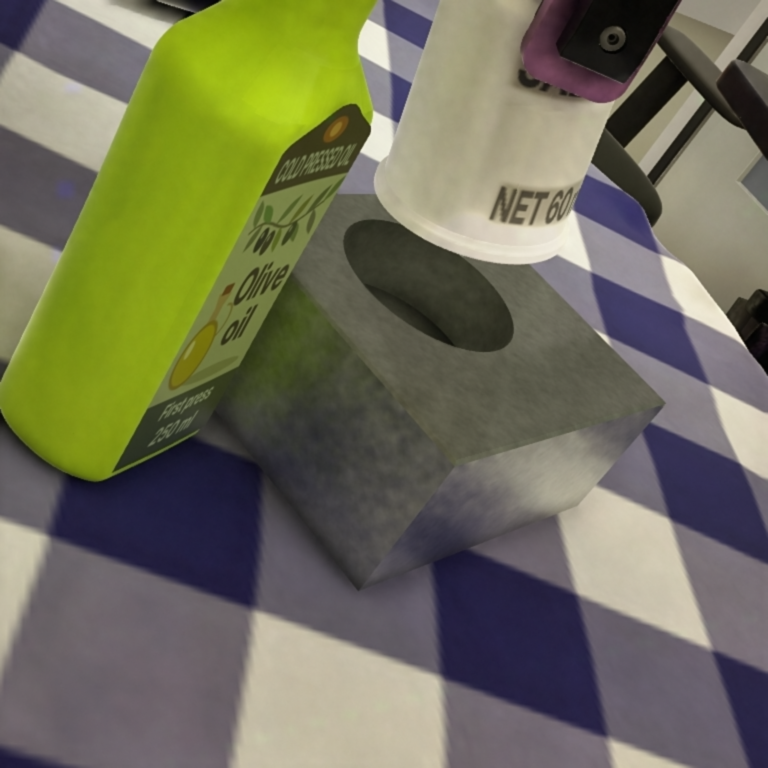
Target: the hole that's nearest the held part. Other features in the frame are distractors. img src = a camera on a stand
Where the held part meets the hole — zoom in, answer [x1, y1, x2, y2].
[190, 30, 590, 430]
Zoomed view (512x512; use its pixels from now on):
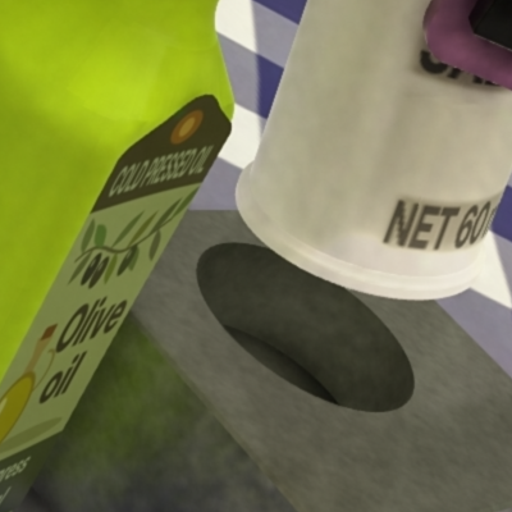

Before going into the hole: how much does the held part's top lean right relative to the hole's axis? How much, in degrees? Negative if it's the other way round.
-13

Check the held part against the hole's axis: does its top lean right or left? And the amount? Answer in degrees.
13° left

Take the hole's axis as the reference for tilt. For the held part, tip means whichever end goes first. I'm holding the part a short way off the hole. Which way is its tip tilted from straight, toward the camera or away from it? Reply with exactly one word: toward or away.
away

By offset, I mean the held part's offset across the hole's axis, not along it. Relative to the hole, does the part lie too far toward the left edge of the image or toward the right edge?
It lies too far toward the left edge.

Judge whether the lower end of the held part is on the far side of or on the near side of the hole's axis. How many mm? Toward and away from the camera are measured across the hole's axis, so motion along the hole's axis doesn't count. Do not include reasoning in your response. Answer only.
0.8 mm to the near side

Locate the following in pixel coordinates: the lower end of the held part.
[359, 227]

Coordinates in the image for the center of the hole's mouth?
[307, 324]

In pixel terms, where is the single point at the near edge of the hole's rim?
[274, 373]

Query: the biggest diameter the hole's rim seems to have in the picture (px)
253

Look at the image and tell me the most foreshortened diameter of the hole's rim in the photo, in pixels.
109

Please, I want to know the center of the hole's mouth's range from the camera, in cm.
28.7 cm

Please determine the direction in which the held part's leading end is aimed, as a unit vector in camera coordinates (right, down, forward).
[-0.27, 0.77, 0.57]

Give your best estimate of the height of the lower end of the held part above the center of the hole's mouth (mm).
20.9

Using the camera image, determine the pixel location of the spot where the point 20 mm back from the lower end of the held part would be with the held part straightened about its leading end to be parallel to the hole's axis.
[423, 133]

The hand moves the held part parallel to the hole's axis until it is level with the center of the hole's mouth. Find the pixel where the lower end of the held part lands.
[297, 319]
